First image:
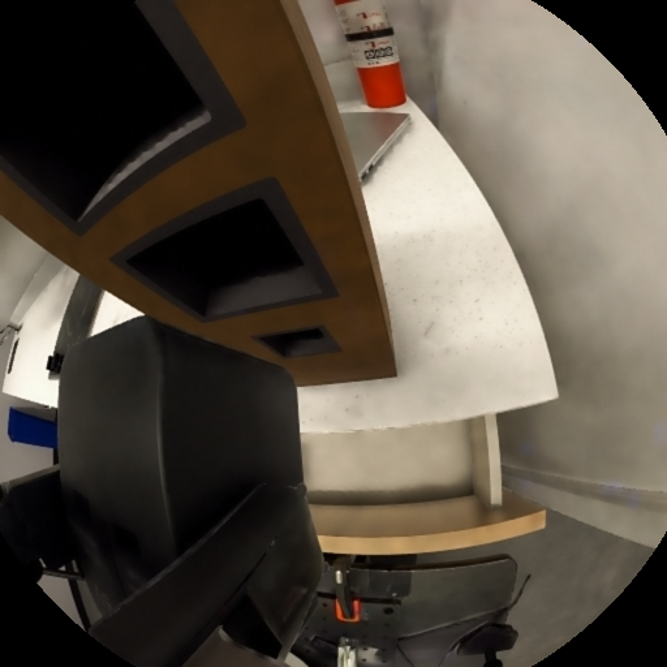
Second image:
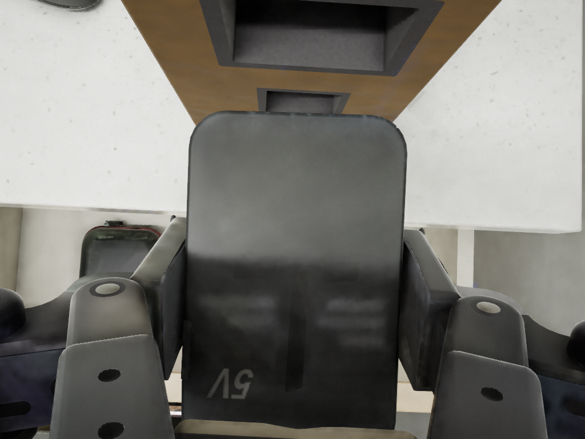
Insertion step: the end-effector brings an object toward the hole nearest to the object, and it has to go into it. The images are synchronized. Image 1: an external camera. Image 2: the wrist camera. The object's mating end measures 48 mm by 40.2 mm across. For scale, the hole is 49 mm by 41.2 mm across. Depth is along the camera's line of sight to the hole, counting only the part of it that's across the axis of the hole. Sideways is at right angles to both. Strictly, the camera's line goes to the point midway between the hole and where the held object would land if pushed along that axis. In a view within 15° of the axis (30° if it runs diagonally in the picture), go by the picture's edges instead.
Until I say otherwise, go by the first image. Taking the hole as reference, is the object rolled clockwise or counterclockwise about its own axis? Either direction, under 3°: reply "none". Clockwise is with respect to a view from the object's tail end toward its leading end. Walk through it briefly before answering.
Across its leading end, its midline runs from (96, 330) to (223, 368)
Matched to the hole, that would run from (97, 329) to (221, 368)
So it's rolled about 1° counterclockwise
So: none

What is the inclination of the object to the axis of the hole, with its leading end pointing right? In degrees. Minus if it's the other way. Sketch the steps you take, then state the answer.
Leading end at (170, 354)
30 mm back along its center line: (173, 485)
If it were straight, that would be at (161, 486)
The difference has a component of 11.1 px right
At about 4.38 px/mm, that's 11.1 / 4.38 = 2.5 mm
Its tail end leans asin(2.5 / 30) = 5° that way, so its leading end points left
So: -5

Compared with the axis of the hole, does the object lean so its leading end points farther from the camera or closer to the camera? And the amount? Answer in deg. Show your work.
If it were straight, the object would be seen about 74° from end-on
It's seen about 77° from end-on
Its tail end leans 77 - 74 = 3° farther from the camera, so its leading end points closer to the camera
So: closer, 3°

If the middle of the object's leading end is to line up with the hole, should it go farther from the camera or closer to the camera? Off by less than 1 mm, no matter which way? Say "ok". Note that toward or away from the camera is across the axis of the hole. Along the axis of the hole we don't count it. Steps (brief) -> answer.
The first image: leading end at (170, 354), hole at (222, 274)
The second image: leading end at (299, 124), hole at (313, 38)
Let g be the gap along the axis, d the offset away from the first image's camera, and s the offset to the right in the first image
s ≈ -9.7 mm
In the first image it looks 19.8 mm out along the axis: 0.83 g + 0.56 d + 0.04 s = 19.8
In the second image it looks -2.6 mm across the axis (right is positive): -0.77 d + 0.64 s = -2.6
Solving: g = 27.5 mm, d = -4.7 mm
So: farther
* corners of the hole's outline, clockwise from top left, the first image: (124, 261), (262, 196), (322, 293), (204, 317)
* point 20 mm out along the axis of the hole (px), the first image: (211, 338)
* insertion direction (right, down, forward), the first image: [-0.04, -0.92, 0.39]
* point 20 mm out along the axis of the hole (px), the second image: (310, 108)
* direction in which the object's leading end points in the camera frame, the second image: [0.04, -1.00, -0.03]
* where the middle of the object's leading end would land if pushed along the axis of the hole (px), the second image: (304, 21)
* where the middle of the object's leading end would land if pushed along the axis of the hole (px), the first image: (193, 258)
